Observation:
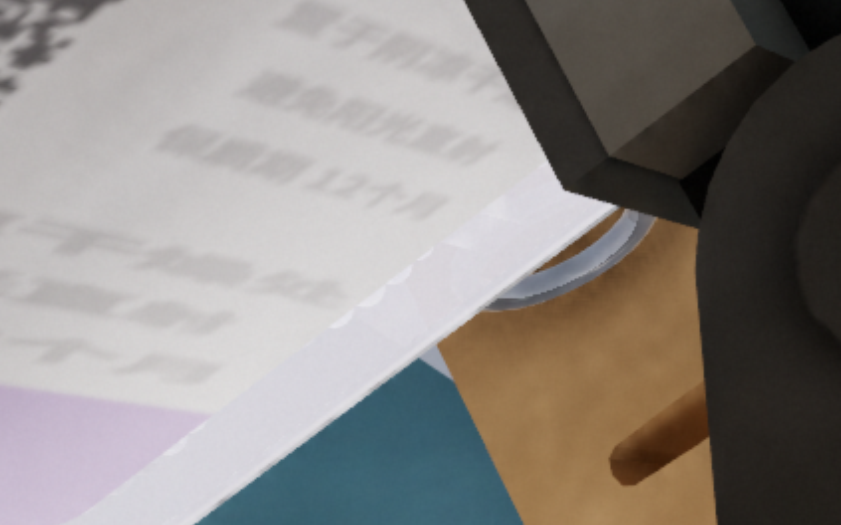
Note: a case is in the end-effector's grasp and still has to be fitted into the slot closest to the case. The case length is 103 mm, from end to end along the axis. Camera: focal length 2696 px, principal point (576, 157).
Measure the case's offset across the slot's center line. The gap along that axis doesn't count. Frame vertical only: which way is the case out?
Toward the top
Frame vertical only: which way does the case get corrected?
Toward the bottom
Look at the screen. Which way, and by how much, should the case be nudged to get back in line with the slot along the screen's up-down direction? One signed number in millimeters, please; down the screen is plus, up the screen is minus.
+7.6 mm
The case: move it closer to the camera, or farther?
Closer
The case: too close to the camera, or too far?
Too far
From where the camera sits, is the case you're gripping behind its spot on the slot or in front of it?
Behind
